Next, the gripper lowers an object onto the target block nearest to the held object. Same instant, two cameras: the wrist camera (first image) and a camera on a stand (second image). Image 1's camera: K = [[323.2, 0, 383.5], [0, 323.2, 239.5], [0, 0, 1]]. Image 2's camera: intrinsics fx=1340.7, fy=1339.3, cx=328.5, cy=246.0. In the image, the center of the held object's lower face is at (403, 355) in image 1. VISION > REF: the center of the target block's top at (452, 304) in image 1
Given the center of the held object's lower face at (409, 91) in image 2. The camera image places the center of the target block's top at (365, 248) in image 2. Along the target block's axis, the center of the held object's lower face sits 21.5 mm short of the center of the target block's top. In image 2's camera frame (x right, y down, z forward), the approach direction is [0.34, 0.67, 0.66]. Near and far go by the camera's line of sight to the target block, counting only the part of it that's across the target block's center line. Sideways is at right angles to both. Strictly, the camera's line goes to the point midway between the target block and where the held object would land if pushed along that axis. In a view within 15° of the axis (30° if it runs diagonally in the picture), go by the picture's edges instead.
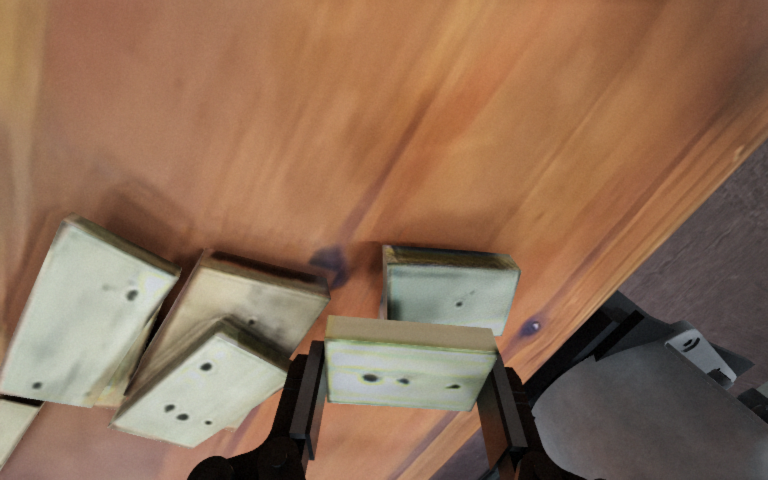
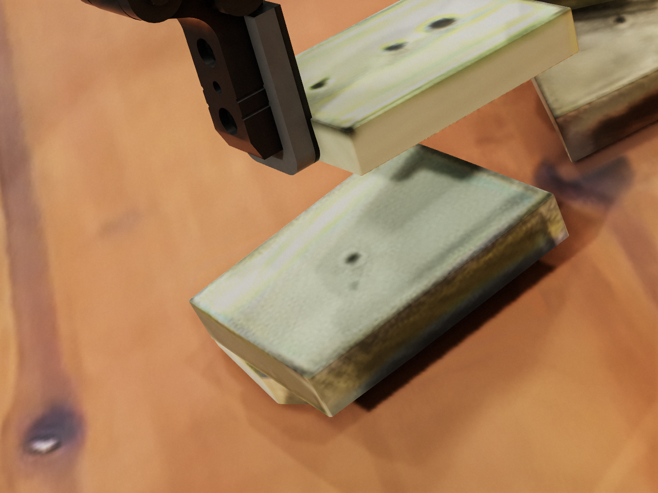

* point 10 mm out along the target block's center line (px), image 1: (460, 318)
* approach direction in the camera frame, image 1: [-0.20, -0.51, 0.84]
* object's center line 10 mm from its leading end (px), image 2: (399, 51)
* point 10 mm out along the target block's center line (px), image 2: (351, 218)
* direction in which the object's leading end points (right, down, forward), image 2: [0.25, 0.84, 0.49]
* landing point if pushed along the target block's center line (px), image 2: (436, 158)
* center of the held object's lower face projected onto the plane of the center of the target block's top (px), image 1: (392, 319)

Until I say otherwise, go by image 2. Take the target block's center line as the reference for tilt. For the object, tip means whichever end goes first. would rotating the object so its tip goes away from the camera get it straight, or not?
yes

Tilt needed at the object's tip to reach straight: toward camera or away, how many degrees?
Away, 12°

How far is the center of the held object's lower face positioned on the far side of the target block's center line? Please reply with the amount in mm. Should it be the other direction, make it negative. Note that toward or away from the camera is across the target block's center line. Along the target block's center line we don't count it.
19.4

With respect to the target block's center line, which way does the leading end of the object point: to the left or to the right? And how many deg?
8° left

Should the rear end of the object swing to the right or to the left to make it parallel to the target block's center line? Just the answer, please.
left

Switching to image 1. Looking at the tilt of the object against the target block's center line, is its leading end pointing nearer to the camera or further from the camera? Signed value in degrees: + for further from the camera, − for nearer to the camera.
-1

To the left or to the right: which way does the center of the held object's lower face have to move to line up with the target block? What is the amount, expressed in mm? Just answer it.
30.0 mm right

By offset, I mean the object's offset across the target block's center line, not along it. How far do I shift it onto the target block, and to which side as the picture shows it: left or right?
30.0 mm to the right
